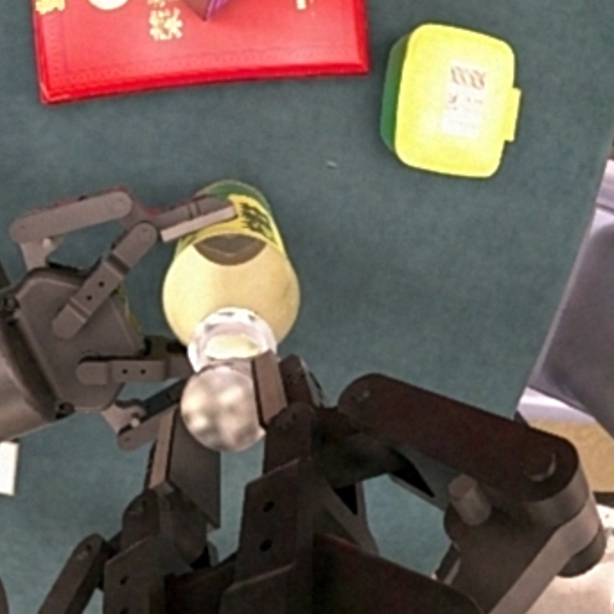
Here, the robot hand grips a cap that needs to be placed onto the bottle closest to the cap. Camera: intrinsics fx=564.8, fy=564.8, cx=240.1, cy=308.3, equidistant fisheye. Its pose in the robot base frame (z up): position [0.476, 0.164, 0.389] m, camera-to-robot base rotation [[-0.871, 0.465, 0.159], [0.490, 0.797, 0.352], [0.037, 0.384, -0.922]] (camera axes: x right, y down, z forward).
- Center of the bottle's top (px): [232, 364]
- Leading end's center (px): [233, 400]
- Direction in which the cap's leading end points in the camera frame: [0.21, -0.05, 0.98]
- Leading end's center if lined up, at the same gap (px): [234, 400]
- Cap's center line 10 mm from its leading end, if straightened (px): [234, 418]
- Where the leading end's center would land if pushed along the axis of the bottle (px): [231, 364]
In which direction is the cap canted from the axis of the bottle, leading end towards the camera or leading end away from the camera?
Away
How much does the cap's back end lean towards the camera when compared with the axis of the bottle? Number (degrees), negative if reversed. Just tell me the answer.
+20
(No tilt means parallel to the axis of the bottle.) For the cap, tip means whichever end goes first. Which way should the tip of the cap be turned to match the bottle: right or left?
Left
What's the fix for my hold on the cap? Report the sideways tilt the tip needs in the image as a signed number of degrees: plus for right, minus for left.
-13°
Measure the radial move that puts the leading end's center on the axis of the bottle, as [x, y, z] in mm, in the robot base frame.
[-0.3, 0.2, 0.0]
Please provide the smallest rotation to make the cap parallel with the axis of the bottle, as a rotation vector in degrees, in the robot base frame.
[-24, -3, 0]
